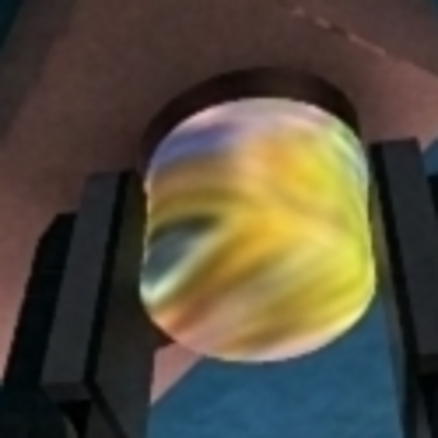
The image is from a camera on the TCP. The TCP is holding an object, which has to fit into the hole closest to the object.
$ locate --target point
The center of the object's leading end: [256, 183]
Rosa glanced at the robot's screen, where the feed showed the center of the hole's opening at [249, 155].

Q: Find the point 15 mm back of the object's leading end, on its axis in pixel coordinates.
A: [258, 255]
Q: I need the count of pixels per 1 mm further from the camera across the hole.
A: 4.2
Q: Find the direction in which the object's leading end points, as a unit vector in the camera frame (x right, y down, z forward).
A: [-0.01, -0.75, 0.67]
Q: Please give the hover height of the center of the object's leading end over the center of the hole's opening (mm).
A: 6.0 mm
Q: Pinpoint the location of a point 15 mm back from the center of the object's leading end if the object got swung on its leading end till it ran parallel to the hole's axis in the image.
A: [271, 259]
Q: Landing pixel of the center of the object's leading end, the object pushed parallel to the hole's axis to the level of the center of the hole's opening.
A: [251, 155]
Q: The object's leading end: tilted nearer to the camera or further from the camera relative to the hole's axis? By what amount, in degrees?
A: further, 5°
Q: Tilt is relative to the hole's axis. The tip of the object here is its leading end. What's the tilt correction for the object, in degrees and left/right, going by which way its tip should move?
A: 7° left
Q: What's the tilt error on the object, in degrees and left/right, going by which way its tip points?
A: 7° right
